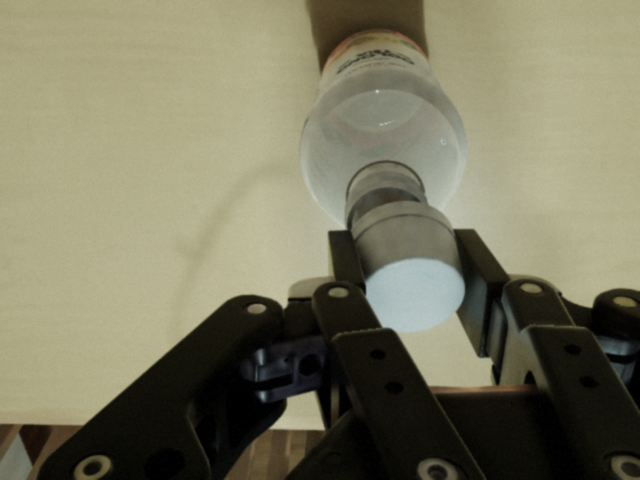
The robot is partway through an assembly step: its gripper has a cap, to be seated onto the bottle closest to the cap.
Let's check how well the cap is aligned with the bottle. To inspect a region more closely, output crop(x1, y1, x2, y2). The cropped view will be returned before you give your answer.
crop(310, 160, 500, 350)
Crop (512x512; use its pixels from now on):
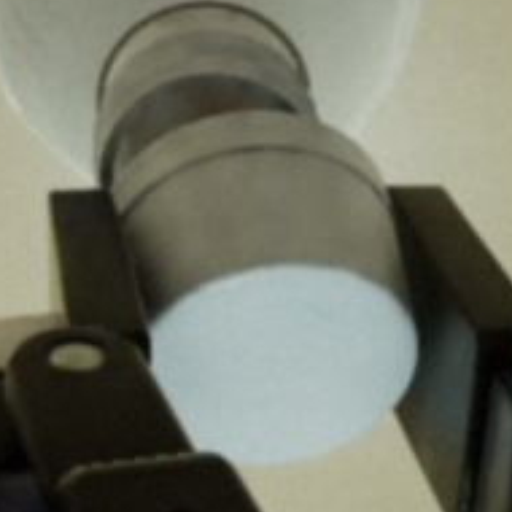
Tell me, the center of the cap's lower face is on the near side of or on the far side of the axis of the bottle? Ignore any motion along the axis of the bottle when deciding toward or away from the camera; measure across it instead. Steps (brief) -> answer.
Leading end at [242, 226], bottle at [208, 175]
Gap along the axis ≈ 3.6 mm
Pushed straight on, it lands at [240, 211]
Its miss has a component of 39.7 px to the far side
Scale that way ≈ 7.74 px/mm
Offset = 39.7 / 7.74 = 5.1 mm
Final answer: far side
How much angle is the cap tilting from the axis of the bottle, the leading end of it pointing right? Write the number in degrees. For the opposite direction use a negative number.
-4
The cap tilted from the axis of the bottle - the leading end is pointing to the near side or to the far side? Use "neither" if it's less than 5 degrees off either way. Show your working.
Leading end at [242, 226]
20 mm back along its center line: [269, 351]
If it were straight, that would be at [252, 319]
The difference has a component of 35.3 px to the far side
At about 8.27 px/mm, that's 35.3 / 8.27 = 4.3 mm
Its back end leans asin(4.3 / 20) = 12° that way, so its leading end points to the near side
Final answer: near side
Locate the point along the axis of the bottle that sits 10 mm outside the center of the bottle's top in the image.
[212, 216]
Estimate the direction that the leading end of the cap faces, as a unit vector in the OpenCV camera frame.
[-0.03, -0.64, 0.77]
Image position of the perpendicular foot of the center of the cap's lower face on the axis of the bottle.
[210, 189]
